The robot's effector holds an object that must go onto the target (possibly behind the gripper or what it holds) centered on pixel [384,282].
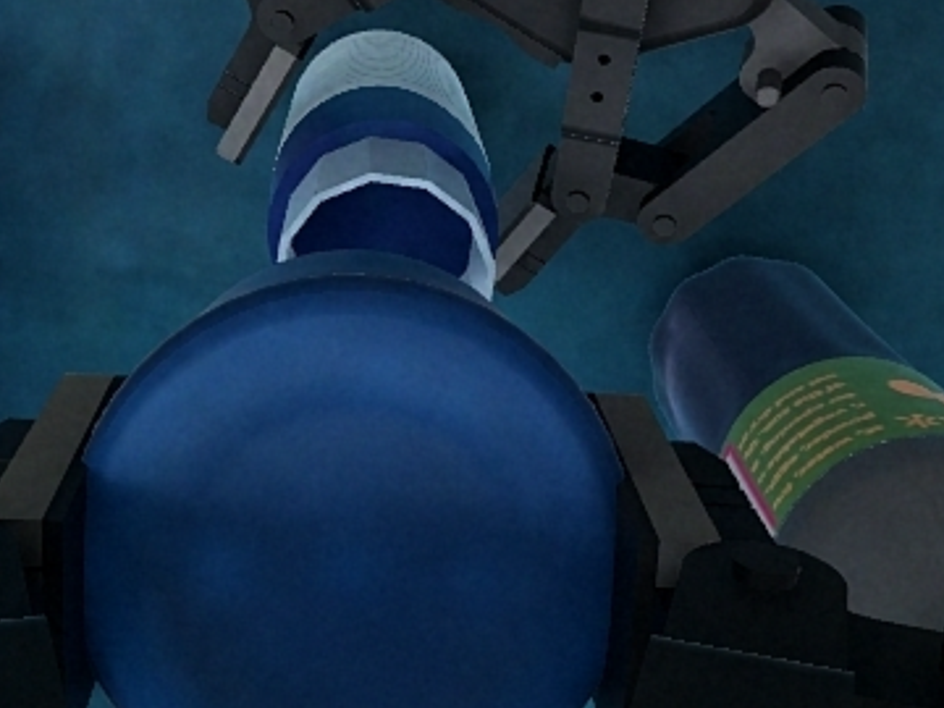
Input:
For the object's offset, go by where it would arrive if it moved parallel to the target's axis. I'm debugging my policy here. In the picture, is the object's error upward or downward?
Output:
Upward
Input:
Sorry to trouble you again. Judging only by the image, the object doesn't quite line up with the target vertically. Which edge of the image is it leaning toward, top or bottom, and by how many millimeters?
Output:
Top, 10.0 mm
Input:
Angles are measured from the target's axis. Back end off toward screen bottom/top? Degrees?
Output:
Toward screen top, 7.5°
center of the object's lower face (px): [352, 453]
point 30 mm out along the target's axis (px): [386, 334]
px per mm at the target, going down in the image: 5.4
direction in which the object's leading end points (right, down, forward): [-0.02, -0.13, 0.99]
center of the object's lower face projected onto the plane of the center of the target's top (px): [359, 227]
